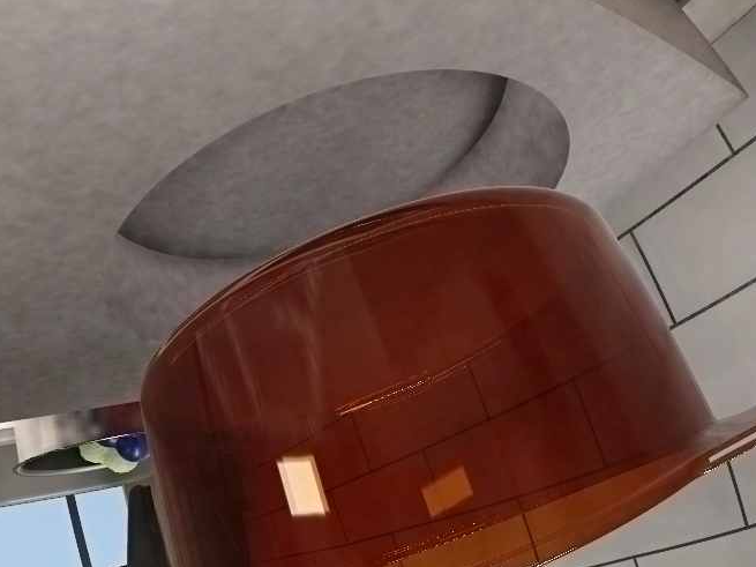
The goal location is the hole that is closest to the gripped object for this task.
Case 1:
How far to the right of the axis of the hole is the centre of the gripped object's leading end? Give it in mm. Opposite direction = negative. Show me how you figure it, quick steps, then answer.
Leading end at (379, 329), hole at (349, 247)
Gap along the axis ≈ 15.8 mm
Pushed straight in, it lands at (348, 247)
Its miss has a component of 1.4 px to the left
Scale that way ≈ 5.71 px/mm
Offset = 1.4 / 5.71 = 0.2 mm
Answer: -0.2

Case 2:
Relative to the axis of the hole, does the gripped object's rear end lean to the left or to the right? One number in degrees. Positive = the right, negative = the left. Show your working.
Leading end at (379, 329)
30 mm back along its center line: (444, 502)
If it were straight, that would be at (440, 503)
The difference has a component of 4.2 px to the right
At about 6.44 px/mm, that's 4.2 / 6.44 = 0.7 mm
Its rear end leans asin(0.7 / 30) = 1° that way, so its leading end points to the left
Answer: 1

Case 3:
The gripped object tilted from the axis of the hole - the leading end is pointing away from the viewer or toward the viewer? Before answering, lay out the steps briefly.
If it were straight, the gripped object would be seen about 74° from end-on
It's seen about 72° from end-on
Its rear end leans 74 - 72 = 2° toward the viewer, so its leading end points away from the viewer
Answer: Away

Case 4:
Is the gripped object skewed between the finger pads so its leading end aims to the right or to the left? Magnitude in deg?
Left, 1 degree

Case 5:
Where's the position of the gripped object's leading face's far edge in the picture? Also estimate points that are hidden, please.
(398, 380)

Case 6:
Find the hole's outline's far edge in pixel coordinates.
(374, 314)

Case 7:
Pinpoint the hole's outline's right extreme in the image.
(565, 167)

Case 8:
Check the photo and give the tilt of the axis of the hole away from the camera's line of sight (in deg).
66 degrees

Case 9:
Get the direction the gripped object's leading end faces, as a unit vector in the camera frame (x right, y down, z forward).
[-0.30, -0.88, 0.37]

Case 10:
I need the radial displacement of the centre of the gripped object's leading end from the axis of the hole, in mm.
0.3 mm
